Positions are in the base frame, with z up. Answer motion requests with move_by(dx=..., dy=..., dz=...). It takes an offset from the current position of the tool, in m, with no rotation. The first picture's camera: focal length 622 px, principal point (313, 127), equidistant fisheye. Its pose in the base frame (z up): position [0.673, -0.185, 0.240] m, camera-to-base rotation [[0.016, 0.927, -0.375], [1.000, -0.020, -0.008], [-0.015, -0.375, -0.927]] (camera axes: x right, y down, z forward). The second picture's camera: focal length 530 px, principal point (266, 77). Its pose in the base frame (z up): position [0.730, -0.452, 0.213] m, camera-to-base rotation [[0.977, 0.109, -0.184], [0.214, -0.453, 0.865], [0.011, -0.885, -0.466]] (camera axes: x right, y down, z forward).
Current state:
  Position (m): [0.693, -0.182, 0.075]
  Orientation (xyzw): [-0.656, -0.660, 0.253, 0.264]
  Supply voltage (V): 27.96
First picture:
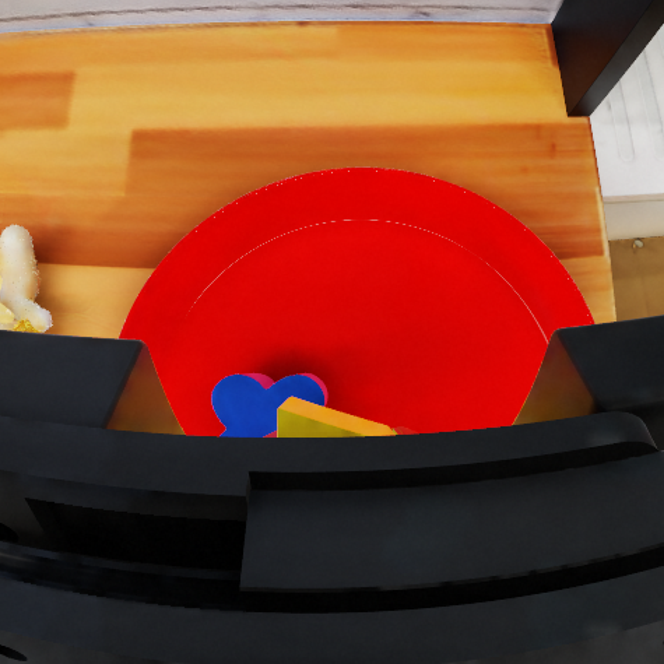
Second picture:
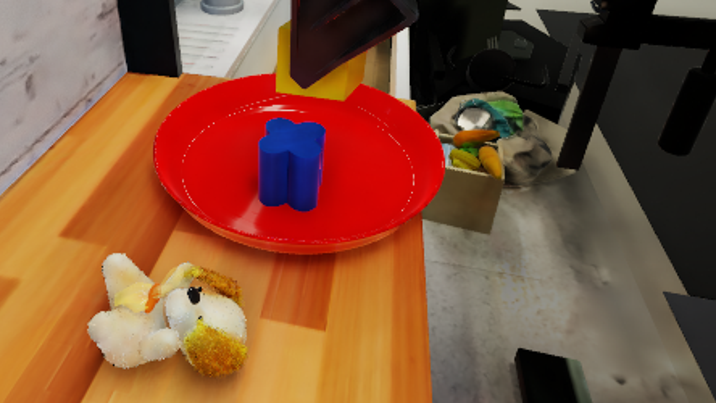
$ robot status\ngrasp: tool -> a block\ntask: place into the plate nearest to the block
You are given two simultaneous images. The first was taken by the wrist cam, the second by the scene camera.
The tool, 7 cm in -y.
move_by(dx=0.000, dy=-0.070, dz=0.000)
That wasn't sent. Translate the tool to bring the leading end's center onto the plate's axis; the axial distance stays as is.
move_by(dx=-0.013, dy=0.010, dz=0.000)
